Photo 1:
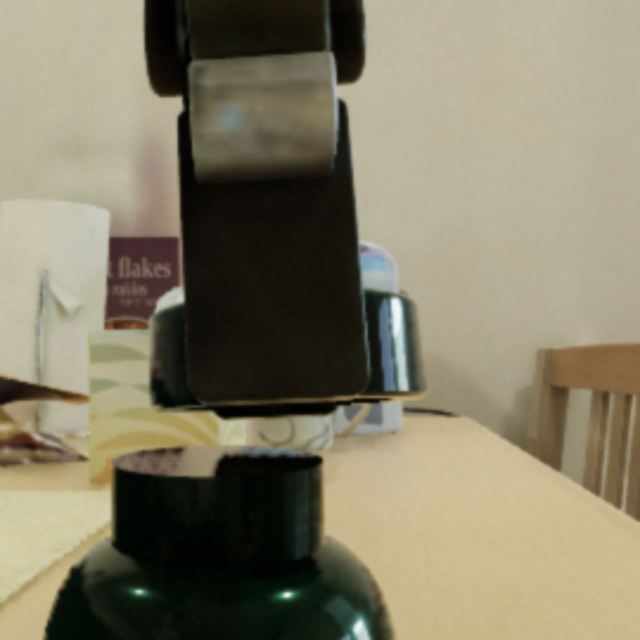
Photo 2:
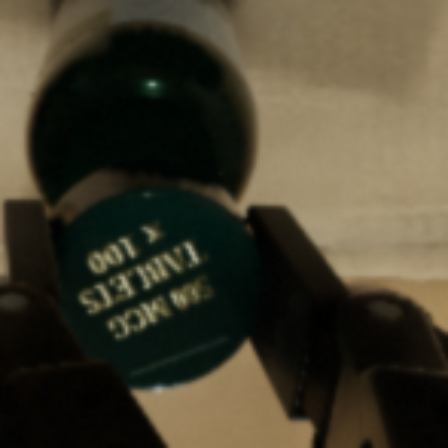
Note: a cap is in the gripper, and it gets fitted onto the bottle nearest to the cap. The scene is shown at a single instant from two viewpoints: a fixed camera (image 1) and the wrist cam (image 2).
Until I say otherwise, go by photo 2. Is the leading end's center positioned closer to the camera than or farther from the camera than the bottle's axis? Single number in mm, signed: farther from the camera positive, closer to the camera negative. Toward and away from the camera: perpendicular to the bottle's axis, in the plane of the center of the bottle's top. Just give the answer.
+10
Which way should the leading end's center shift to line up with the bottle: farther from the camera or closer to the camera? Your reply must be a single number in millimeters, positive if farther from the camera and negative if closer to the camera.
-10
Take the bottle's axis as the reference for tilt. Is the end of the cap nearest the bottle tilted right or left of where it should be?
left
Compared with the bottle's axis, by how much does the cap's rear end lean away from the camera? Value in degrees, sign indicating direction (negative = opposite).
-1.8
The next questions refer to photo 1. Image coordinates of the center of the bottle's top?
(216, 459)
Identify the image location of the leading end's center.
(287, 405)
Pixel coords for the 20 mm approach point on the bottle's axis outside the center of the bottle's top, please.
(214, 320)
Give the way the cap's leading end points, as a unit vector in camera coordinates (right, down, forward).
[0.04, 0.98, -0.19]
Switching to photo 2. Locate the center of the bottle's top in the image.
(139, 192)
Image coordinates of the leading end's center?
(142, 260)
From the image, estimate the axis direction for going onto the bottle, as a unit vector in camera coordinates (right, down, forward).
[0.12, -0.44, 0.89]
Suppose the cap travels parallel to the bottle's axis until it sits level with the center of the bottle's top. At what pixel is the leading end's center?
(142, 242)
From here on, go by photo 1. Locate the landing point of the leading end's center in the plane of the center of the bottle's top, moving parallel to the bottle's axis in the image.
(288, 457)
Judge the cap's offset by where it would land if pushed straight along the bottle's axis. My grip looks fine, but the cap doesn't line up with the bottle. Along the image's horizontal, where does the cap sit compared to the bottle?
To the right of it.
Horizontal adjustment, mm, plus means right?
-10 mm
